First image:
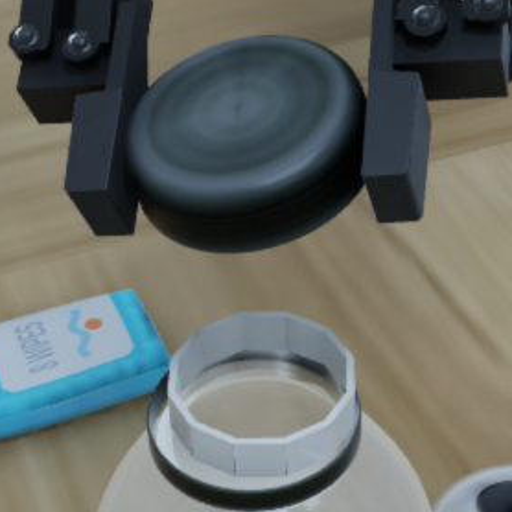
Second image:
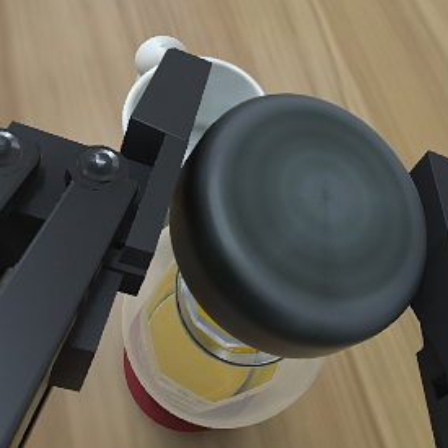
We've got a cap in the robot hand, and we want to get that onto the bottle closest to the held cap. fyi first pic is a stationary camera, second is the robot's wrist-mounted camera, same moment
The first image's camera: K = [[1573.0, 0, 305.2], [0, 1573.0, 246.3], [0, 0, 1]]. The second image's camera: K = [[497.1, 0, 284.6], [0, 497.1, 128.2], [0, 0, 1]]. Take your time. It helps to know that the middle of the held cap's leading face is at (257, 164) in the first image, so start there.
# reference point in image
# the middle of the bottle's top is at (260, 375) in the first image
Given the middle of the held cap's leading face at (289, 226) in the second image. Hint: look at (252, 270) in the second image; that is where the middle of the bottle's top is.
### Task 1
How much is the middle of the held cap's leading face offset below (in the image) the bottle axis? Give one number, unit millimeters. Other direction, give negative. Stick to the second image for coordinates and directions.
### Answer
+2.7
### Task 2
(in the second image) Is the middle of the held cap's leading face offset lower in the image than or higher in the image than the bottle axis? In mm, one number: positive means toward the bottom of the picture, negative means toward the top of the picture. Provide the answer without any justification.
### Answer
+2.7
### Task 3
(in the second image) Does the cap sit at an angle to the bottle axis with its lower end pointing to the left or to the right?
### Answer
left
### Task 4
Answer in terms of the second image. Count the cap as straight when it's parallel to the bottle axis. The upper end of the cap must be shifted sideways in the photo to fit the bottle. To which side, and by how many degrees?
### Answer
Left, 13°
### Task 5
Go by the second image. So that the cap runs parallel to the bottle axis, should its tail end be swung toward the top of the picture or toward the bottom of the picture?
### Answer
down
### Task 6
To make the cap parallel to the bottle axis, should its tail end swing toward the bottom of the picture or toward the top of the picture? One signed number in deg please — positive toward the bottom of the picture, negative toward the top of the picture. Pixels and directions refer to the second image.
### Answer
+5
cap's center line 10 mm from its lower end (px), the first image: (242, 120)
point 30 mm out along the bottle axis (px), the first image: (255, 253)
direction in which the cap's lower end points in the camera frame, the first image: [0.23, 0.67, 0.71]
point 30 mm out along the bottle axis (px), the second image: (275, 239)
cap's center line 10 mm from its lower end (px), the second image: (317, 203)
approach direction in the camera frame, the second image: [-0.21, 0.46, 0.86]
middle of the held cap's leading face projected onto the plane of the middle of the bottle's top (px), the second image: (248, 281)
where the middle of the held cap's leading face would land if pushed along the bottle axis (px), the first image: (265, 364)
